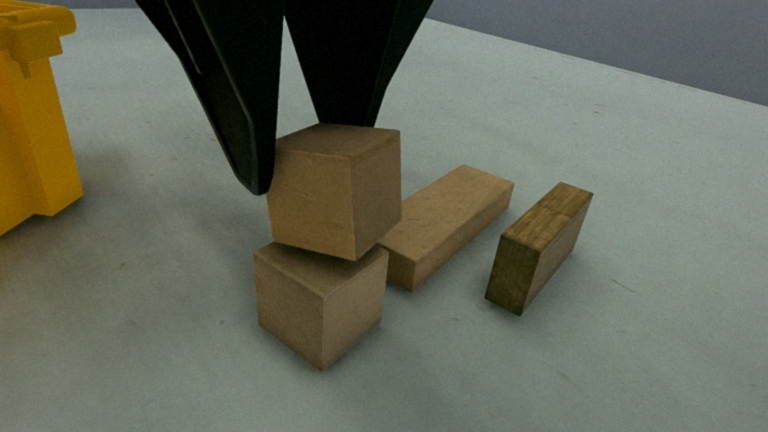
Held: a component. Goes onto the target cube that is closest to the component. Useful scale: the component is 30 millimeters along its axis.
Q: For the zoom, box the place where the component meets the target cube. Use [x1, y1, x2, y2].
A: [170, 140, 460, 430]
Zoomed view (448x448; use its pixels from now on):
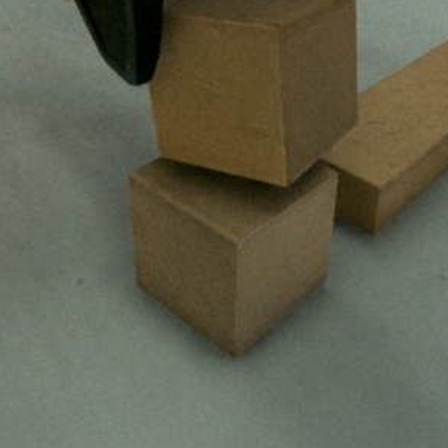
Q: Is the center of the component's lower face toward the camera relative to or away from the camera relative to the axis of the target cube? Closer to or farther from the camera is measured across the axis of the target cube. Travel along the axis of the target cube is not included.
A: Away
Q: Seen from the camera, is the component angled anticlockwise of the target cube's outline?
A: Yes
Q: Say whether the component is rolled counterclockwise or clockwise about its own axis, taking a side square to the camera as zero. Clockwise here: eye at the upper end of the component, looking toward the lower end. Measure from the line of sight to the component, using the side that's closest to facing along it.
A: Clockwise
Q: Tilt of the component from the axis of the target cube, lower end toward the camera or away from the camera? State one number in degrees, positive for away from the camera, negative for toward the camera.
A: -7.4
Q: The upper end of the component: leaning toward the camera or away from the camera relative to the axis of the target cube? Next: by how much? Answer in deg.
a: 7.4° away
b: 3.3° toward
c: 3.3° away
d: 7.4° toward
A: a
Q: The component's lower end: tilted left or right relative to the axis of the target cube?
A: Right
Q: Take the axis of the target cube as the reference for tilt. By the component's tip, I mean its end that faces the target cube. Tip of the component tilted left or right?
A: Right
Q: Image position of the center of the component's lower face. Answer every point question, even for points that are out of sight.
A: [262, 140]
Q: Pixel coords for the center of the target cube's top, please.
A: [235, 171]
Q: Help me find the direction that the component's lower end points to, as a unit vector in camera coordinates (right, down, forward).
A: [0.03, 0.91, 0.41]
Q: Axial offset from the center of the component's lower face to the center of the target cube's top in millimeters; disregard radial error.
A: 3.8 mm
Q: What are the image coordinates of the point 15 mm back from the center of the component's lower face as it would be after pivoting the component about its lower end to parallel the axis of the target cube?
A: [265, 75]
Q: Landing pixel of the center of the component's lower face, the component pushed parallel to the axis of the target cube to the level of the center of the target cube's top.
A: [261, 156]
